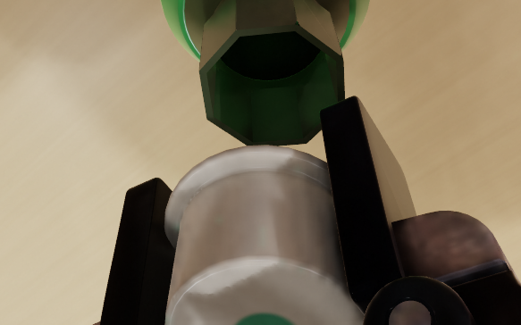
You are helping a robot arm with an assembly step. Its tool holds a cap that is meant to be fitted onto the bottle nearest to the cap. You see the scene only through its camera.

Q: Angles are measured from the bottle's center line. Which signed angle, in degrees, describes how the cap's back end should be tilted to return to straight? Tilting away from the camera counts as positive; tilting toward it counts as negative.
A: +3°

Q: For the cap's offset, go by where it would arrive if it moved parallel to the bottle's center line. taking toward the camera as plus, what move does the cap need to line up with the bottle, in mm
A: +17 mm

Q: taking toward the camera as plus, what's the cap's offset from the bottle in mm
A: -17 mm

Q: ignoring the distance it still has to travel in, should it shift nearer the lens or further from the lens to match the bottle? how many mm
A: nearer the lens, 17 mm

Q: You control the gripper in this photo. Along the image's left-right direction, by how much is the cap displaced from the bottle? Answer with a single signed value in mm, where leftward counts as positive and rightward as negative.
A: +3 mm

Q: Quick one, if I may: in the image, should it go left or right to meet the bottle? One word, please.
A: right
